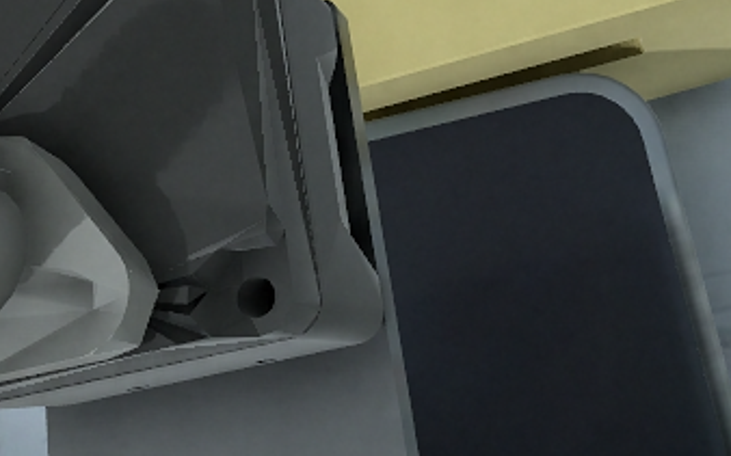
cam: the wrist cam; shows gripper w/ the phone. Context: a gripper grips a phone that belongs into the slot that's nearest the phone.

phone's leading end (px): (436, 109)
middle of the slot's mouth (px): (436, 101)
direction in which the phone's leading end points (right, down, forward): [-0.21, -0.94, 0.26]
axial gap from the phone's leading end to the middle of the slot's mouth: 2 mm
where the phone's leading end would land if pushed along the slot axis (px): (434, 101)
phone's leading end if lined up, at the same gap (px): (438, 109)
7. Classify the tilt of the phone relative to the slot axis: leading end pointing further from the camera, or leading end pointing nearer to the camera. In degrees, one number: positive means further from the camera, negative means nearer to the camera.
-4
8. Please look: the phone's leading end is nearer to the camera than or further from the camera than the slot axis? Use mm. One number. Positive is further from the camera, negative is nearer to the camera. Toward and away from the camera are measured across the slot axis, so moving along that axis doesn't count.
0
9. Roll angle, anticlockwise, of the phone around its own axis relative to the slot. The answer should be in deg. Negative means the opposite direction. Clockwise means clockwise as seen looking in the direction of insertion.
-1
